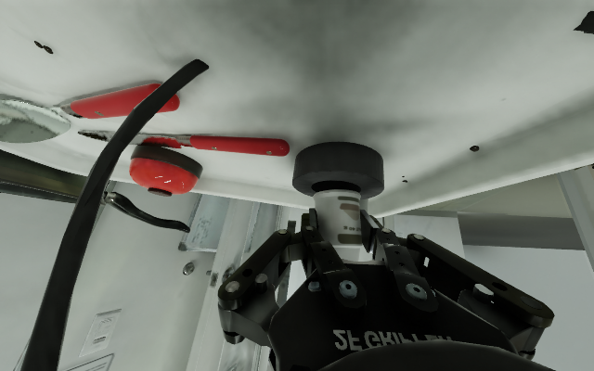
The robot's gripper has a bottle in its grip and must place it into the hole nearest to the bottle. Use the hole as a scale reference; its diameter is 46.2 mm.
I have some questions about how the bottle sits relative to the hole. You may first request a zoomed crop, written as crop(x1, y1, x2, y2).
crop(290, 150, 420, 280)
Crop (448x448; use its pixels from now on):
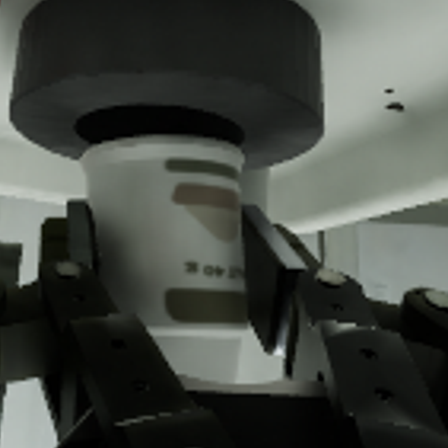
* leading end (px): (159, 156)
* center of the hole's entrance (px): (156, 134)
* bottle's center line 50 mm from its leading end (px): (167, 352)
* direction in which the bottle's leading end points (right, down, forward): [0.03, -0.95, 0.30]
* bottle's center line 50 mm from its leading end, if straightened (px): (148, 351)
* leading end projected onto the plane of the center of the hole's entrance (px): (160, 135)

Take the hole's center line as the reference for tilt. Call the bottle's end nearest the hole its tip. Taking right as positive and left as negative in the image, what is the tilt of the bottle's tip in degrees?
-5°

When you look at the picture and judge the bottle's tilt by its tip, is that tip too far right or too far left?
The tip is too far left.

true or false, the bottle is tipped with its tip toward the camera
true
